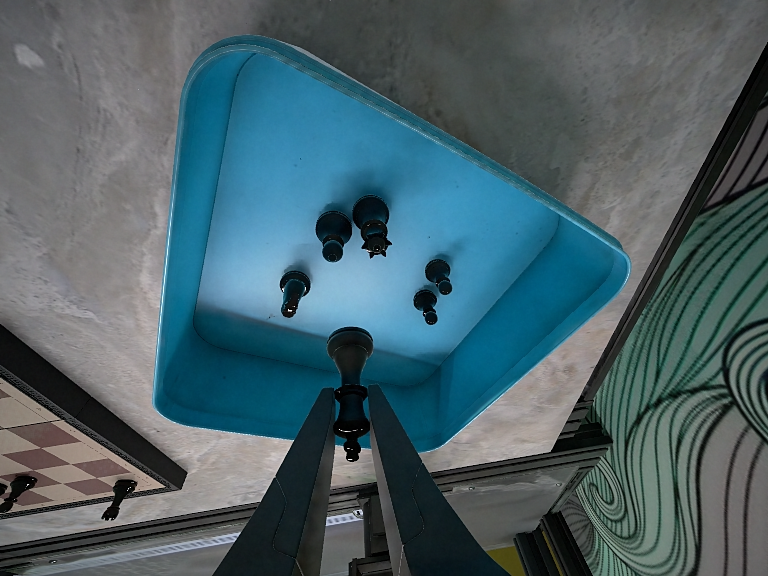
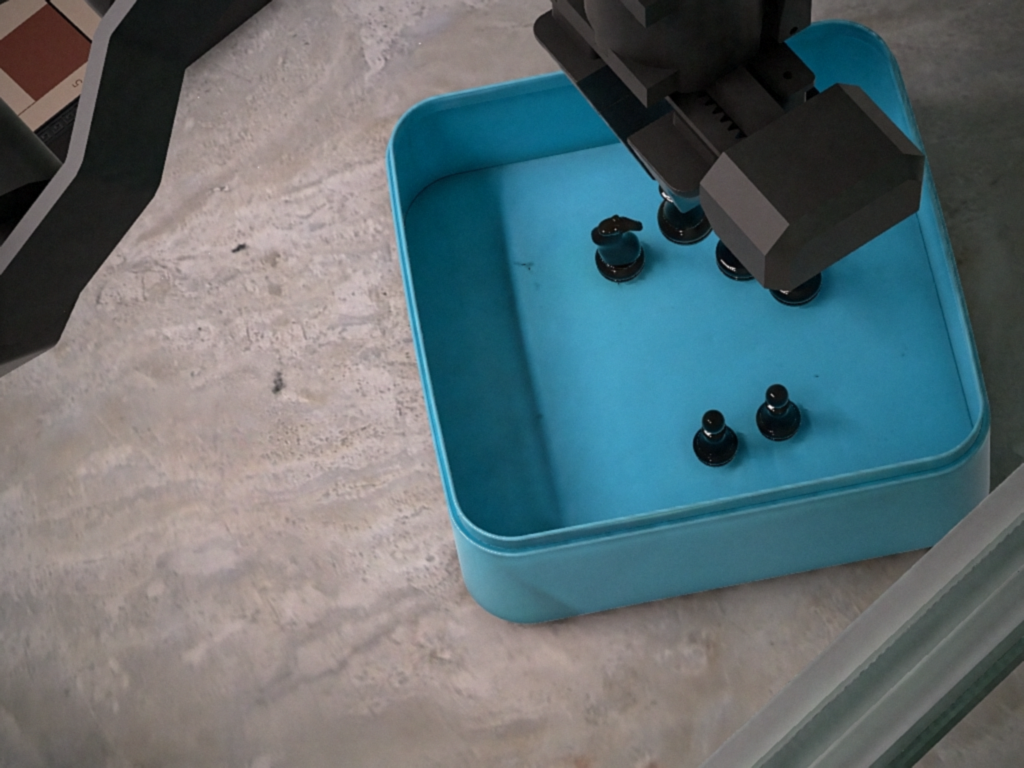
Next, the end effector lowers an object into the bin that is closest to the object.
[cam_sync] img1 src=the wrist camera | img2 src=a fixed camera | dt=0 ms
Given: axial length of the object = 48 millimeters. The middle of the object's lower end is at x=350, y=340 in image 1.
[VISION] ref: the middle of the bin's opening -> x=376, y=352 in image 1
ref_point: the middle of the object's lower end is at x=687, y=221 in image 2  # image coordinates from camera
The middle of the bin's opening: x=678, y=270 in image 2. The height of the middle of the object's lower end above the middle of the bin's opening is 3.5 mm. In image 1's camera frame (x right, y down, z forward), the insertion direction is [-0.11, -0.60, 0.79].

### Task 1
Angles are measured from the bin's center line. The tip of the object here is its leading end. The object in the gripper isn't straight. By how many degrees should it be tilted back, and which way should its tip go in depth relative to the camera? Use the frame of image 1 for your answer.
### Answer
5°, tip away from the camera
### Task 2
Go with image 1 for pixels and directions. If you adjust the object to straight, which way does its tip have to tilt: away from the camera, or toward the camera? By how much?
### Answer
Away from the camera, 5 degrees
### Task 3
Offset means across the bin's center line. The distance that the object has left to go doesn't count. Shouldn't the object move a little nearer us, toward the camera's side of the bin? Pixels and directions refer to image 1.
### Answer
No
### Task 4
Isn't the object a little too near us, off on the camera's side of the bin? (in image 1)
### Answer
Yes
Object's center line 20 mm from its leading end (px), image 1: x=351, y=381
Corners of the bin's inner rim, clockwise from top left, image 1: x=193, y=2, x=651, y=265, x=430, y=456, x=151, y=423
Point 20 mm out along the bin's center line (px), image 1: x=380, y=388
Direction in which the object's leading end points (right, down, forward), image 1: [-0.10, -0.67, 0.74]
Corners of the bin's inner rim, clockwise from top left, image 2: x=380, y=107, x=881, y=10, x=997, y=444, x=460, y=548
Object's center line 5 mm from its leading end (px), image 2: x=685, y=214
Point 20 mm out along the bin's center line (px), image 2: x=675, y=240
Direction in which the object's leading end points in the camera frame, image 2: [0.17, 0.43, 0.88]
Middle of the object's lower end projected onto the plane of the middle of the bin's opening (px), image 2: x=688, y=226
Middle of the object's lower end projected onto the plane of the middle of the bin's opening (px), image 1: x=350, y=334
